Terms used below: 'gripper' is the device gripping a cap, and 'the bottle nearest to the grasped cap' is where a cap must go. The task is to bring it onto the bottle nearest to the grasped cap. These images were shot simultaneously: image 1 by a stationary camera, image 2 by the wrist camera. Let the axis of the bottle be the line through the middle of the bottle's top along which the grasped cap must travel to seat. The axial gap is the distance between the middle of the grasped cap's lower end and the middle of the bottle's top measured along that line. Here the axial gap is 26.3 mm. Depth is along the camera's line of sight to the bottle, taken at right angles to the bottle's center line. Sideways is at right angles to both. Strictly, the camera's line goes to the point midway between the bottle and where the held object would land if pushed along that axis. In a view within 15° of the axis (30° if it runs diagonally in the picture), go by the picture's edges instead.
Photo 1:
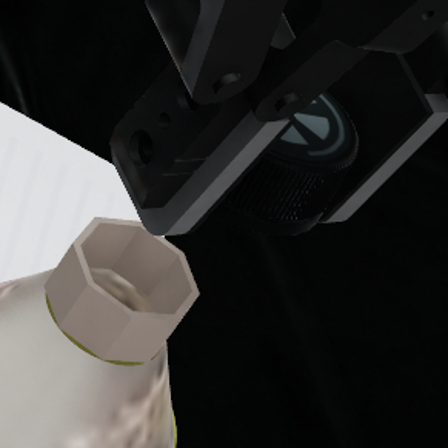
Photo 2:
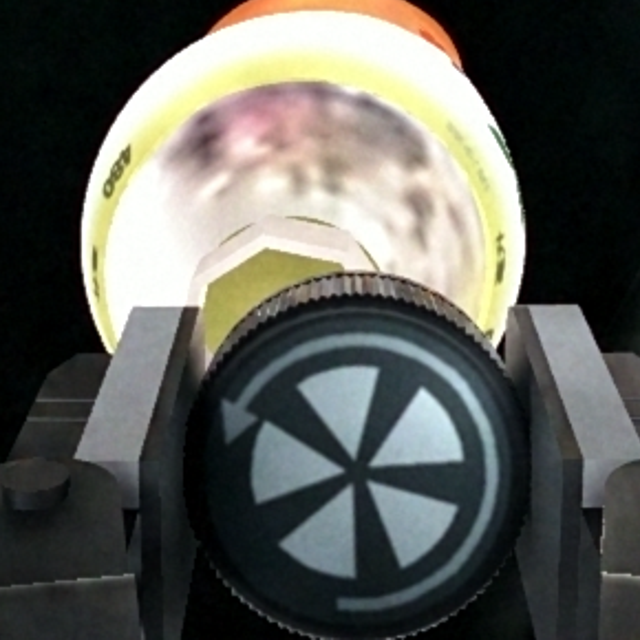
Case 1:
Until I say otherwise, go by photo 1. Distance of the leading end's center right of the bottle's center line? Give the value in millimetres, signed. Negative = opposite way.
6.1
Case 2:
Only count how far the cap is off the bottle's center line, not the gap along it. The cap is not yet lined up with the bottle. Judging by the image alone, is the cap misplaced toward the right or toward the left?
Toward the right
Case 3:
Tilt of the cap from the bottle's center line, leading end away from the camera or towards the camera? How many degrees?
4° towards
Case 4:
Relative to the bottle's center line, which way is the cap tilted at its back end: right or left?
Left
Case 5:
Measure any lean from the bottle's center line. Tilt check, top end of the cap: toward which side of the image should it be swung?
Right
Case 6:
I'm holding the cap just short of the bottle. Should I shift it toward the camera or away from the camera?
I should shift it toward the camera.
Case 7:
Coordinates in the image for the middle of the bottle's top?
[136, 268]
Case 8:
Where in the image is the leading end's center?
[241, 175]
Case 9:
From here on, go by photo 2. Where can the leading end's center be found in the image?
[356, 430]
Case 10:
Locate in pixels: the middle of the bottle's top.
[284, 343]
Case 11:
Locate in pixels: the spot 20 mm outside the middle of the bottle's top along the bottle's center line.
[274, 396]
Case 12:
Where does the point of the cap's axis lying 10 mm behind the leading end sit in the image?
[356, 454]
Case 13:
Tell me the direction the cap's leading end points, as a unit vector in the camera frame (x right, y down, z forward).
[-0.01, -0.02, 1.00]
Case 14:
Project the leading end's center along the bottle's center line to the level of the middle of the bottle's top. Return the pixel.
[357, 356]
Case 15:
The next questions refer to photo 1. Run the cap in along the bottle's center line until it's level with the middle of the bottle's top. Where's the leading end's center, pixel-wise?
[175, 270]
